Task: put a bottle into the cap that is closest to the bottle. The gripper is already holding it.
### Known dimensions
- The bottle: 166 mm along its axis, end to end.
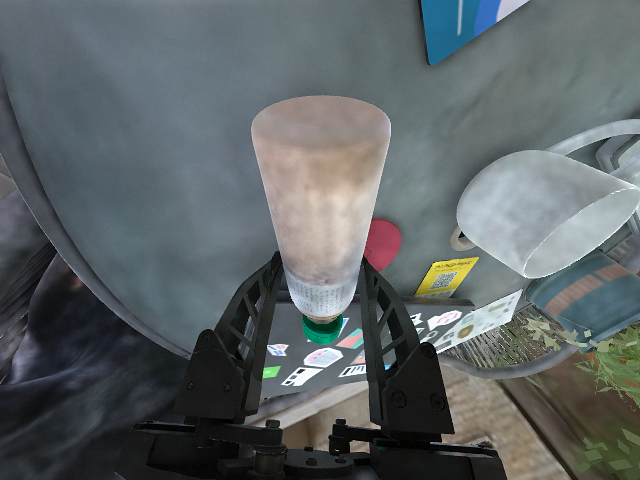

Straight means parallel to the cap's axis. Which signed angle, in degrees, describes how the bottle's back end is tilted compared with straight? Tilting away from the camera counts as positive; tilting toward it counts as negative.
-20°
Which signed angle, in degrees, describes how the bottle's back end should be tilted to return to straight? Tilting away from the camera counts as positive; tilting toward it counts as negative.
+20°
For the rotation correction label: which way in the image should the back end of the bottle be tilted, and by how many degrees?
Right, 4°
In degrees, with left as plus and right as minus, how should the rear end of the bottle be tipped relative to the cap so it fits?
-4°
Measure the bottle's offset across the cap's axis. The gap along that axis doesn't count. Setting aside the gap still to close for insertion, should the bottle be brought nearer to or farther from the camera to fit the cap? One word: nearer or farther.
farther
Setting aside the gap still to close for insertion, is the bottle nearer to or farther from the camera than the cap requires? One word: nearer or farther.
nearer
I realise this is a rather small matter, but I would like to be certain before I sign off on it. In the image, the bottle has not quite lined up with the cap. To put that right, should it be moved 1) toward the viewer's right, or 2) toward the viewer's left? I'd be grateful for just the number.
1
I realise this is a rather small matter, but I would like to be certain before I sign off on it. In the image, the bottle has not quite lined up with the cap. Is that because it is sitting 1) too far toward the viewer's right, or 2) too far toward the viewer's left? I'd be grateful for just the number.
2
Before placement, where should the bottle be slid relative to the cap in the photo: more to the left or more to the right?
It should be slid more to the right.
